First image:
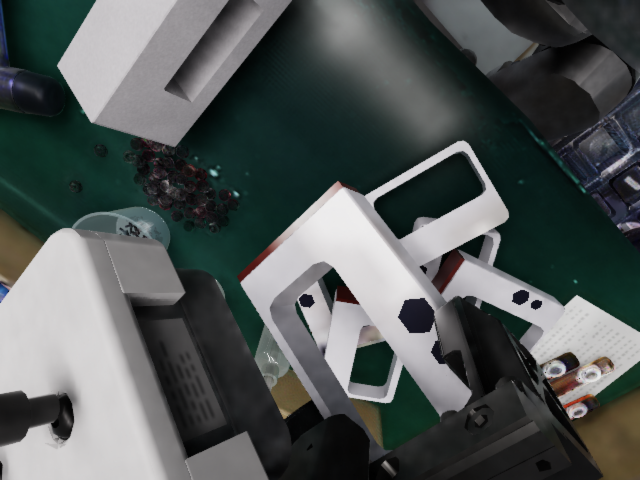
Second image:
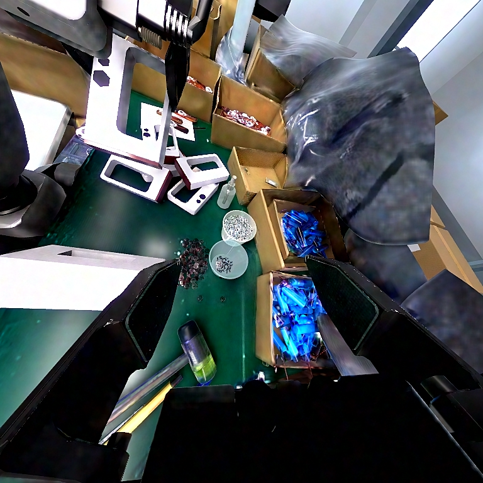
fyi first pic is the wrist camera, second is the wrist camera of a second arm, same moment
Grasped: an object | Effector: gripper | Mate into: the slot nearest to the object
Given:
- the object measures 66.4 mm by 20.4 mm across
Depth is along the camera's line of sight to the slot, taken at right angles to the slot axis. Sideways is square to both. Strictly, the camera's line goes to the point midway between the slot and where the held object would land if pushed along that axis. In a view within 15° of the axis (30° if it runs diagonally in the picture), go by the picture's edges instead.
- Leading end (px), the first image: (295, 233)
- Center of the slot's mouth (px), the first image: (213, 50)
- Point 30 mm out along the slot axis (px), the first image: (240, 85)
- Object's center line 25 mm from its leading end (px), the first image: (325, 277)
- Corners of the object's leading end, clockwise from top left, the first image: (236, 276), (338, 180), (356, 188), (261, 275)
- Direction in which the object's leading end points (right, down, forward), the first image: [-0.54, -0.78, 0.33]
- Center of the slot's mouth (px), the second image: (100, 256)
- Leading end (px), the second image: (127, 157)
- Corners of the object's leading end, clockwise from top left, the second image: (83, 142), (158, 166), (161, 170), (96, 149)
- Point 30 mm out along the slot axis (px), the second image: (103, 232)
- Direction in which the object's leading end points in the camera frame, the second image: [-0.25, 0.96, 0.15]
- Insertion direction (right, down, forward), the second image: [-0.22, 0.97, 0.10]
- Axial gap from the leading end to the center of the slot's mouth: 118.6 mm
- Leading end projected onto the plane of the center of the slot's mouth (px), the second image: (113, 261)
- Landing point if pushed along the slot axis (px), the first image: (173, 65)
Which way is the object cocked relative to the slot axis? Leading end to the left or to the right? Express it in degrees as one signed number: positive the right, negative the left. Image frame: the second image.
0
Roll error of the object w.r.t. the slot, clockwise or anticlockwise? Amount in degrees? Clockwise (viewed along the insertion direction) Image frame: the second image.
0°
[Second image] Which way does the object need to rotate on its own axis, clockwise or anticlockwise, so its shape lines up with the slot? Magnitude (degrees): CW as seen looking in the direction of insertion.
0°
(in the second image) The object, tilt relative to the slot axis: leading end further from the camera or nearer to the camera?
Further
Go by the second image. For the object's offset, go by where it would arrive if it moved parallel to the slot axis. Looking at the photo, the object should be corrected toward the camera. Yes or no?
No
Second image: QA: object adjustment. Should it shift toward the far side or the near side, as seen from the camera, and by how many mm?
Far side, 20.9 mm
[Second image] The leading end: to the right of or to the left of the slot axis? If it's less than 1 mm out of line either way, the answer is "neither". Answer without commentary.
Right
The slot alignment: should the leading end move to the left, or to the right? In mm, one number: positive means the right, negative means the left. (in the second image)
-11.8
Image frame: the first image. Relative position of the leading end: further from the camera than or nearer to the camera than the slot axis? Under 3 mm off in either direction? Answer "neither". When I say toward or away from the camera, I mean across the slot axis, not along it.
Nearer
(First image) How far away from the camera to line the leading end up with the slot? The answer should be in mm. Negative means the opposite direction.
8.0
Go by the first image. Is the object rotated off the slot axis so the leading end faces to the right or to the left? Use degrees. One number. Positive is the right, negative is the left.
2
